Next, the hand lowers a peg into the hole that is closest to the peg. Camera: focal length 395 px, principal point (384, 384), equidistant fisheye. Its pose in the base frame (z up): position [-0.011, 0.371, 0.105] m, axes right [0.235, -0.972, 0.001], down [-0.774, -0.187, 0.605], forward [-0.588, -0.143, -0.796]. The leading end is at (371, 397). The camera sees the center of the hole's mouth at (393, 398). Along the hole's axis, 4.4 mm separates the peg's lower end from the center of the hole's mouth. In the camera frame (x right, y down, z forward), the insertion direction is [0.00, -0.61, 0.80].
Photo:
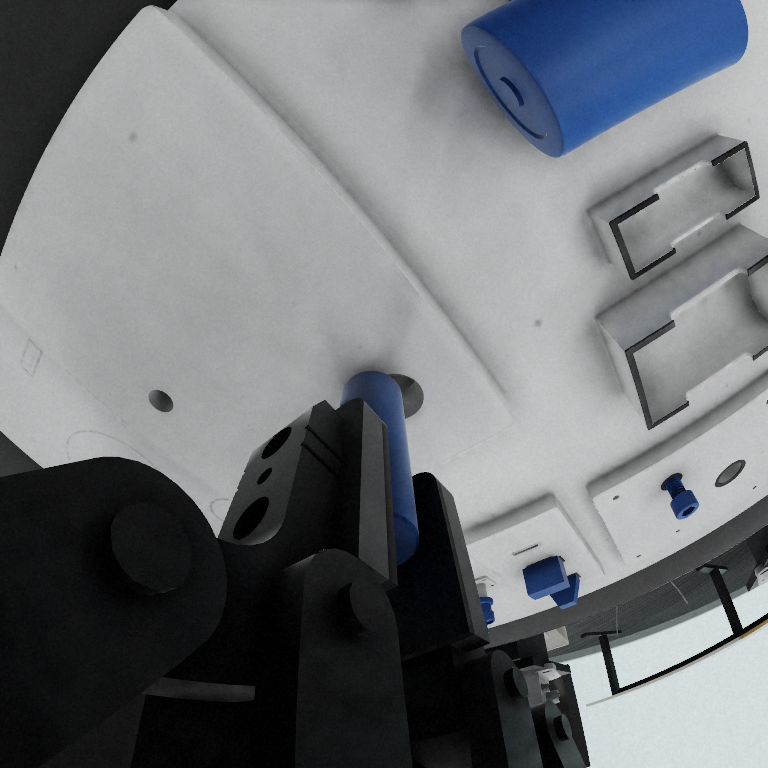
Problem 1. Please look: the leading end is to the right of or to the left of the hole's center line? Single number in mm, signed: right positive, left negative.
-6
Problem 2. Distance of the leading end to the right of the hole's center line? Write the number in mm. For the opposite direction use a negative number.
-6
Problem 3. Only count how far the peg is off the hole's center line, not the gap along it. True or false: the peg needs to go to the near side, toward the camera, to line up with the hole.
False
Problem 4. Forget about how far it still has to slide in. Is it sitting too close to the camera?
Yes
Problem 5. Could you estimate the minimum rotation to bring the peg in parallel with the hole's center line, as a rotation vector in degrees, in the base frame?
[1, -11, 0]
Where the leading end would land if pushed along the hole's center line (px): (372, 387)
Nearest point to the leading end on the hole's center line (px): (393, 409)
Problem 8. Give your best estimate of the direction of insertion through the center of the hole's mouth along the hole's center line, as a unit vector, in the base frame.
[0.00, 0.00, -1.00]
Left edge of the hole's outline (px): (363, 398)
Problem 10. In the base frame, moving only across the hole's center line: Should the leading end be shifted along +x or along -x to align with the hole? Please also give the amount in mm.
3 mm -x
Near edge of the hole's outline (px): (394, 374)
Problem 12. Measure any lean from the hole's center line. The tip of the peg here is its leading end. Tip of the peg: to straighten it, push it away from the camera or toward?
Toward
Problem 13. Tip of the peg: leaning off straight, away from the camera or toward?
Away
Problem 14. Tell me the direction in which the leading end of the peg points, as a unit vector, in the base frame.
[-0.18, -0.03, -0.98]
